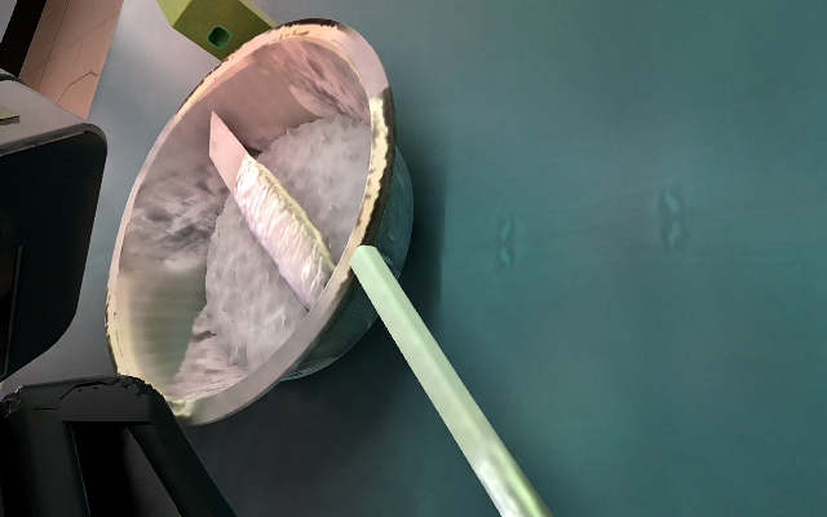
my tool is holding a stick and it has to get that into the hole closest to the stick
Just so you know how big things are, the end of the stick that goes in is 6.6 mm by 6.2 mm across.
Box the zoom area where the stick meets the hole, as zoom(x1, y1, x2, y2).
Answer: zoom(100, 0, 550, 450)
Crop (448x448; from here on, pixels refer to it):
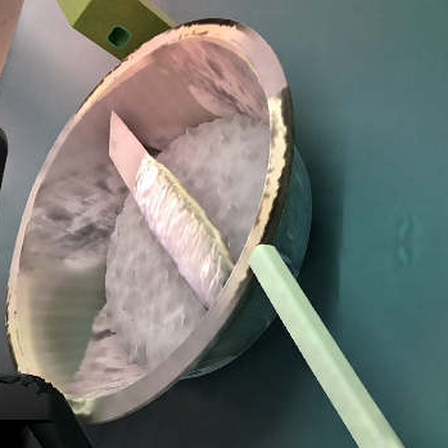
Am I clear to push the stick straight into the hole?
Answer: No. Roll the stick 16° clockwise, as seen from its tail end. Move the stick 2.2 mm right and 5.7 mm down in the image. Then slide it straight in.
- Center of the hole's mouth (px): (118, 37)
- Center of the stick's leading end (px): (260, 253)
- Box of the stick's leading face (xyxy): [247, 242, 273, 263]
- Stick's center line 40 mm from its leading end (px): (346, 381)
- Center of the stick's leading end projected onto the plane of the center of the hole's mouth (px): (109, 24)
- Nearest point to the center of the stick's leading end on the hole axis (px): (270, 266)
